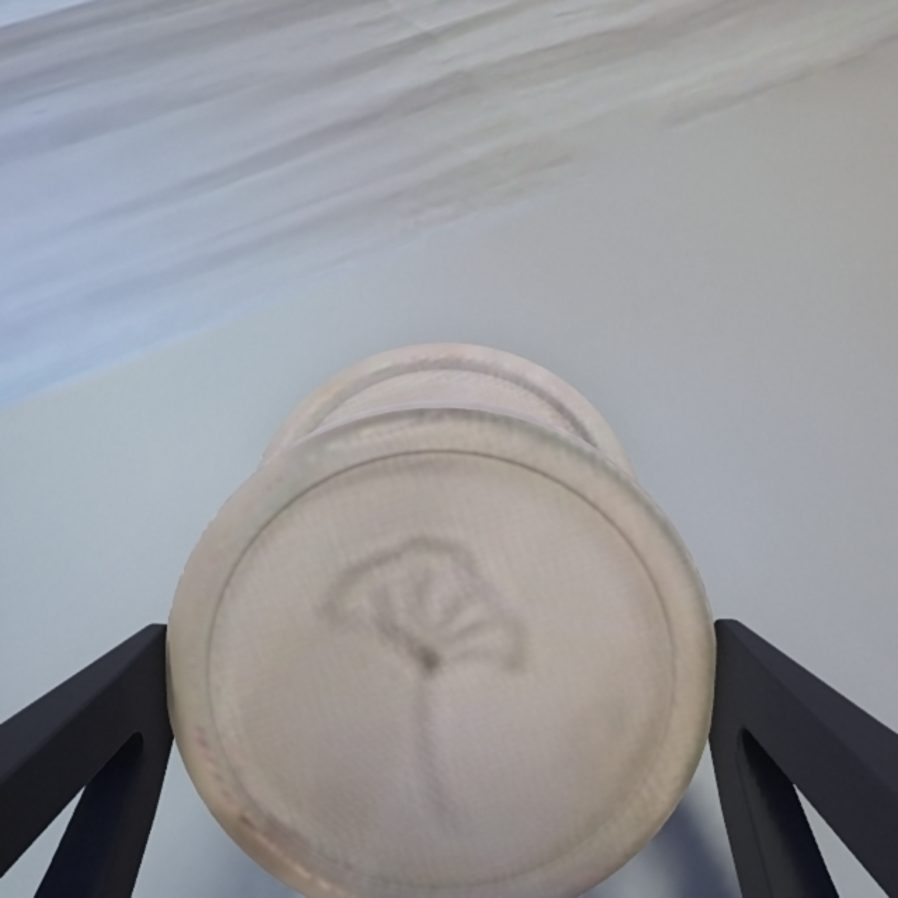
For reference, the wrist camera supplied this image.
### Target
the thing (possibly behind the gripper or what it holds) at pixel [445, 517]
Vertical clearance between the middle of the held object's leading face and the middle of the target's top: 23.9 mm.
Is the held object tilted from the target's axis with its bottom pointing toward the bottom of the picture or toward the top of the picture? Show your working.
Bottom at [441, 658]
10 mm back along its center line: [440, 687]
If it were straight, that would be at [441, 649]
The difference has a component of 37.0 px toward the bottom of the picture
At about 7.39 px/mm, that's 37.0 / 7.39 = 5.0 mm
Its upper end leans asin(5.0 / 10) = 30° that way, so its bottom points toward the top of the picture
Answer: up
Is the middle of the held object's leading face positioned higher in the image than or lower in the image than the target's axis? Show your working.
Bottom at [441, 658], target at [445, 517]
Gap along the axis ≈ 23.9 mm
Pushed straight on, it lands at [440, 673]
Its miss has a component of 155.6 px toward the bottom of the picture
Scale that way ≈ 5.3 px/mm
Offset = 155.6 / 5.3 = 29.4 mm
Answer: lower
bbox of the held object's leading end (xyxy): [184, 400, 700, 891]
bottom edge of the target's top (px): [445, 734]
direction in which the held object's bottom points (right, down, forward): [0.01, -0.15, 0.99]
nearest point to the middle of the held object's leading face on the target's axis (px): [447, 476]
